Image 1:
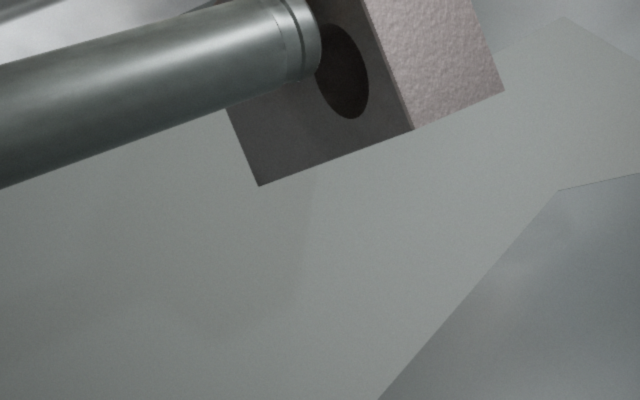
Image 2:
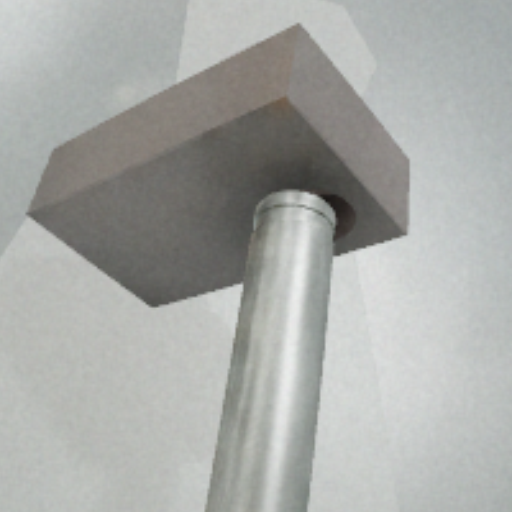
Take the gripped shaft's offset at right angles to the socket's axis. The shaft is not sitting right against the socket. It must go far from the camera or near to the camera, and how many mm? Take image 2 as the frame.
Far from the camera, by 9.7 mm.

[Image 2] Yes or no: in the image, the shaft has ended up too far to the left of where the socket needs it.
Yes

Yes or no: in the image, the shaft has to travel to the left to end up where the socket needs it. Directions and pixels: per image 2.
No
